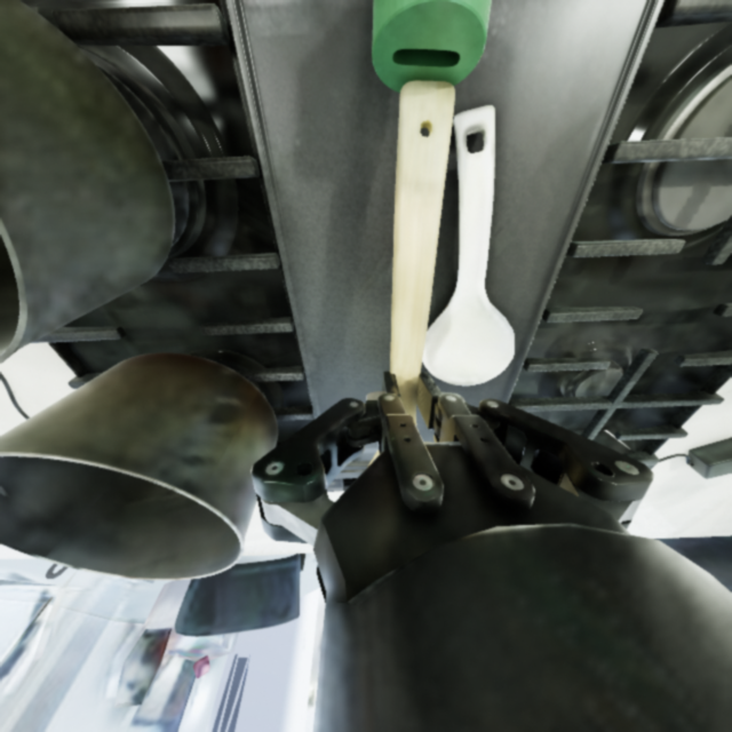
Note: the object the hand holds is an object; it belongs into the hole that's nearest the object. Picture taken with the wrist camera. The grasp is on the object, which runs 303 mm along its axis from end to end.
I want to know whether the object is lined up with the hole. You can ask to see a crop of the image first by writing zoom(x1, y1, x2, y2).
zoom(280, 30, 630, 380)
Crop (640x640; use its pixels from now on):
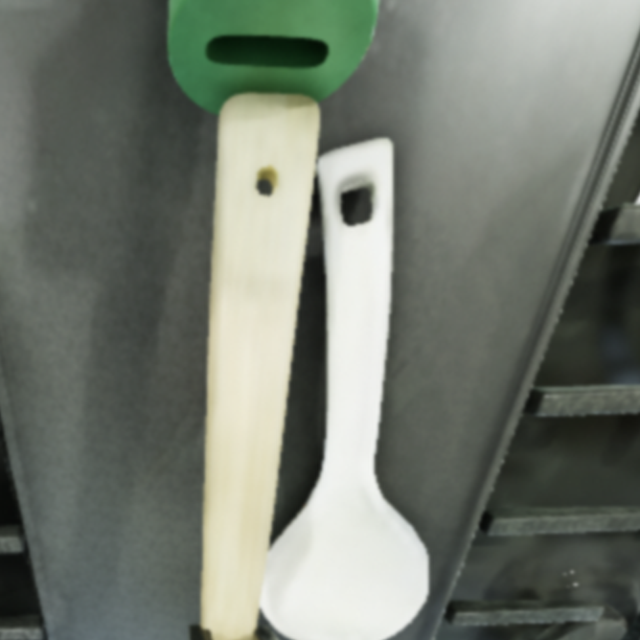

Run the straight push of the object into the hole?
Not yet. Move the object 1.8 mm to the left and 12.5 mm nearer to the camera. Then slide it straight in.
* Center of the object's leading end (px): [270, 101]
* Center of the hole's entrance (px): [267, 51]
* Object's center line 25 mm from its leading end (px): [262, 219]
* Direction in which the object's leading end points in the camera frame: [0.01, -0.95, -0.31]
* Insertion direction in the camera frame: [0.03, -0.94, -0.33]
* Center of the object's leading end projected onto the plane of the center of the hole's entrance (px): [271, 92]
